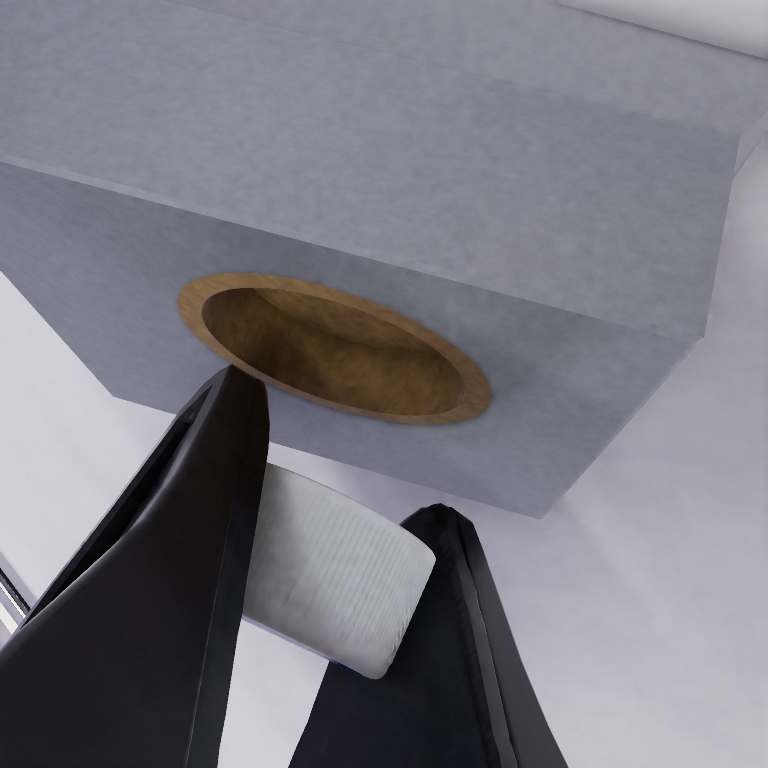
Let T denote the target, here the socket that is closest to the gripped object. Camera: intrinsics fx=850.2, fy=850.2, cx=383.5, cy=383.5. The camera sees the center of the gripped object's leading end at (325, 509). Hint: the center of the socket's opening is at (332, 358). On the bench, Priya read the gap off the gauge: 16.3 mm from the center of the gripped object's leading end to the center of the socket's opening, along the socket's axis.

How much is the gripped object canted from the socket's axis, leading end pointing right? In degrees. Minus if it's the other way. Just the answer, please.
8

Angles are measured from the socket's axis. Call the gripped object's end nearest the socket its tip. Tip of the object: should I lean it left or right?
Left.

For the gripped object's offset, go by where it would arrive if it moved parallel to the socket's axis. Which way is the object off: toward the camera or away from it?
Away from the camera, 8.6 mm.

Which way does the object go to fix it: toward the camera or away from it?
Toward the camera, 8.6 mm.

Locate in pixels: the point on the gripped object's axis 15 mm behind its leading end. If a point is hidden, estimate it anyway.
(271, 623)

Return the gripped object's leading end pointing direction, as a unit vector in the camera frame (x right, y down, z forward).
[0.41, -0.86, 0.32]

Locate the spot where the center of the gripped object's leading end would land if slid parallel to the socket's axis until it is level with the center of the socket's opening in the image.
(363, 392)
